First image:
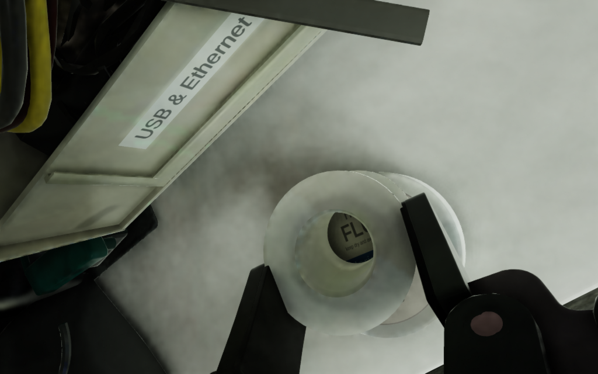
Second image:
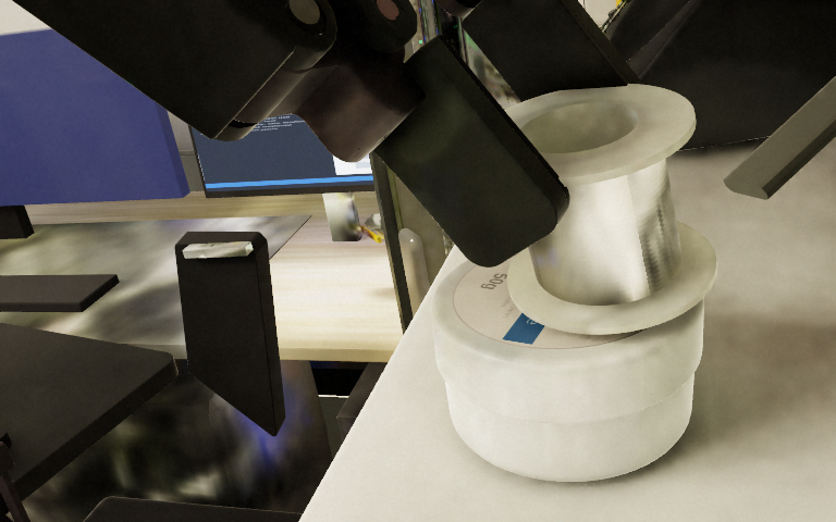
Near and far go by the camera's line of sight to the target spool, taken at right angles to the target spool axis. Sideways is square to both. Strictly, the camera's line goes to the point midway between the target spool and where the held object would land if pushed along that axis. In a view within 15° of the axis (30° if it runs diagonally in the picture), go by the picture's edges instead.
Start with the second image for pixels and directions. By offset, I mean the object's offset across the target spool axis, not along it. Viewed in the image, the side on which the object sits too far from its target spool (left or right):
Right

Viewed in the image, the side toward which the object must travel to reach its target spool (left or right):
Left

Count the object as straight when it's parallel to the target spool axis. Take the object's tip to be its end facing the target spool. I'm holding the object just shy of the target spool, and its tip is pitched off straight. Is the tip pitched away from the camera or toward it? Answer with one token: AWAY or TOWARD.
AWAY

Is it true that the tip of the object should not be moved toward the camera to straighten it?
No

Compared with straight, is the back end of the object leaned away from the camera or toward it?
Toward the camera

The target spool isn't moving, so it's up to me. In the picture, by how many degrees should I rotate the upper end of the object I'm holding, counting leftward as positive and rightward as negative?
-5.2°

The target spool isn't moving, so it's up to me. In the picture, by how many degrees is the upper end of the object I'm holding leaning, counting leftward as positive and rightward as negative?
5.2°

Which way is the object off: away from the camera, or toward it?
toward

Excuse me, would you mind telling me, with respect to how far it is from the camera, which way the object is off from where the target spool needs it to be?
Too near the camera
